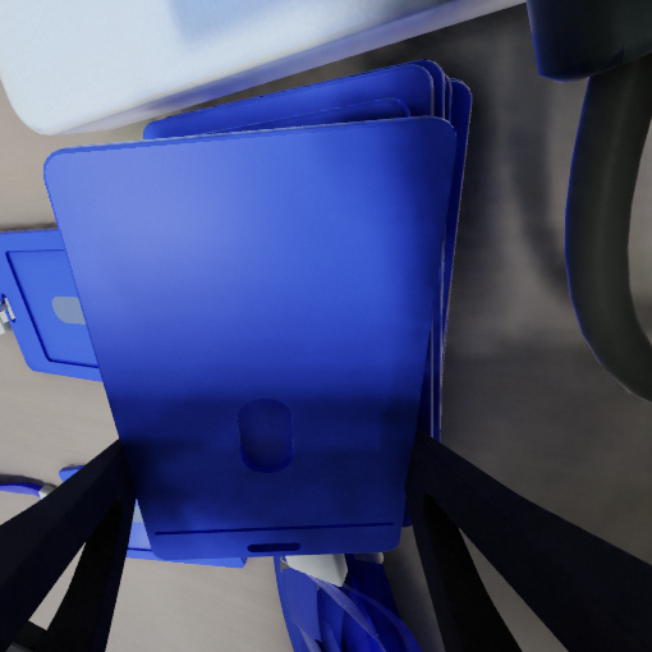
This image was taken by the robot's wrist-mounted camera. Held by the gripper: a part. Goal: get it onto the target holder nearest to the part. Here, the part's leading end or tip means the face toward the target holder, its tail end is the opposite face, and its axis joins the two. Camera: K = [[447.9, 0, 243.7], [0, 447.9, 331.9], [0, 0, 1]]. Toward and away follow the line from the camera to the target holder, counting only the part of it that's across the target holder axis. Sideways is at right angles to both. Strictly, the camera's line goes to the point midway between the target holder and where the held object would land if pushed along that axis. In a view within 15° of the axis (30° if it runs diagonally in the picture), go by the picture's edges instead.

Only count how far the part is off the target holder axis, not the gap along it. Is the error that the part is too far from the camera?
No
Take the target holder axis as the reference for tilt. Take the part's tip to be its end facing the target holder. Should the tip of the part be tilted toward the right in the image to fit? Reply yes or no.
yes
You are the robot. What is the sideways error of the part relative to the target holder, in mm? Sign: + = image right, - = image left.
+4.0 mm
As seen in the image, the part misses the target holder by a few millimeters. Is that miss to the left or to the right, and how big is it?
To the right, 4.0 mm
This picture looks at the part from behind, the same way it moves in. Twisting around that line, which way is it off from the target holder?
Clockwise.
